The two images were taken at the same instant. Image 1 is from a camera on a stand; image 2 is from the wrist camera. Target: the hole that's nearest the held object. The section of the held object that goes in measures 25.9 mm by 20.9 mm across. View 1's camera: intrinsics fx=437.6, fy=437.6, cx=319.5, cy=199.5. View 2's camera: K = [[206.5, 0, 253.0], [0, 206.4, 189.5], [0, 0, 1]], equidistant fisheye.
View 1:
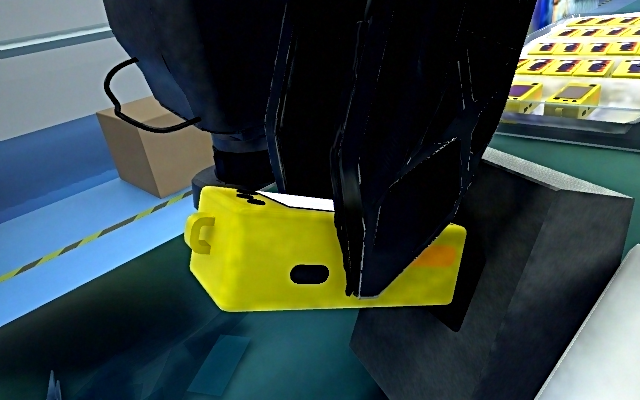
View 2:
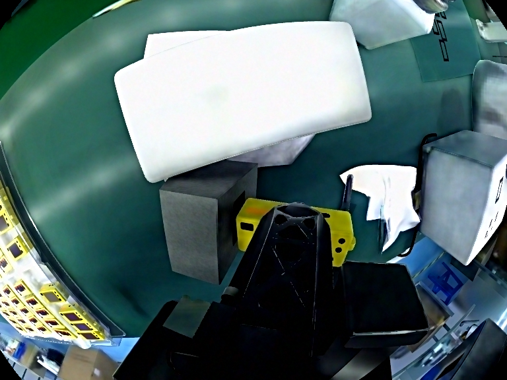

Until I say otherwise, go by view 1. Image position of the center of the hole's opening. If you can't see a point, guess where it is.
(434, 269)
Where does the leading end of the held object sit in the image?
(427, 253)
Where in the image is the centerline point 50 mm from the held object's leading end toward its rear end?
(257, 244)
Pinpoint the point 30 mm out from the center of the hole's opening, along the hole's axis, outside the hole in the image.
(343, 271)
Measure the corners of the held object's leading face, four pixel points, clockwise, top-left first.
(404, 208), (471, 228), (454, 305), (390, 273)
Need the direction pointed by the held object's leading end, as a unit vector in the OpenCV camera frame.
[0.85, 0.10, 0.51]
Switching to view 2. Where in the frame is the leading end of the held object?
(242, 223)
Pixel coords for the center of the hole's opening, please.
(239, 217)
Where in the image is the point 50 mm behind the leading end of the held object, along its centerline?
(328, 237)
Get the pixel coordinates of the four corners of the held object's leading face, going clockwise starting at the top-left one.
(246, 196), (248, 229), (237, 250), (234, 216)
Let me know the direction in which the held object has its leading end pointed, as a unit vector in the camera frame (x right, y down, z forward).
[-0.96, -0.13, 0.25]
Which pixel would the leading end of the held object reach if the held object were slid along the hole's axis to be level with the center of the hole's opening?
(236, 223)
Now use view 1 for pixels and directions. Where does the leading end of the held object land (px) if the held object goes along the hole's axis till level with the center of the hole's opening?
(436, 253)
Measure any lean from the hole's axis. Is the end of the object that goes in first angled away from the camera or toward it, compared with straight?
away
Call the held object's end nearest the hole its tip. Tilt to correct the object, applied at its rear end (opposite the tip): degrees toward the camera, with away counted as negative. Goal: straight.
-2°
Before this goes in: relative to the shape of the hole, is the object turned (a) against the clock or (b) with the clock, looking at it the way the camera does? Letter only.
a
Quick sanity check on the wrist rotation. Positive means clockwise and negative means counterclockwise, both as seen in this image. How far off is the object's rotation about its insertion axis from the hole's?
-11°
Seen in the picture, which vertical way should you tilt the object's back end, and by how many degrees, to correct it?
Down, 2°
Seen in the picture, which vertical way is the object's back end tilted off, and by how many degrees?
Up, 2°
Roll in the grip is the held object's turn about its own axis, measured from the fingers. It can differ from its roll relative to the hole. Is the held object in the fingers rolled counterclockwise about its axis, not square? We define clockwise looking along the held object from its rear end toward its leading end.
Yes
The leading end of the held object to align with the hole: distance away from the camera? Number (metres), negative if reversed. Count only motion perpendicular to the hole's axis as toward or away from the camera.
0.0008
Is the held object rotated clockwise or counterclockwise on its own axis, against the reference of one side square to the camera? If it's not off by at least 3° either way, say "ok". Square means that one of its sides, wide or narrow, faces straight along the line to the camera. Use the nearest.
Clockwise
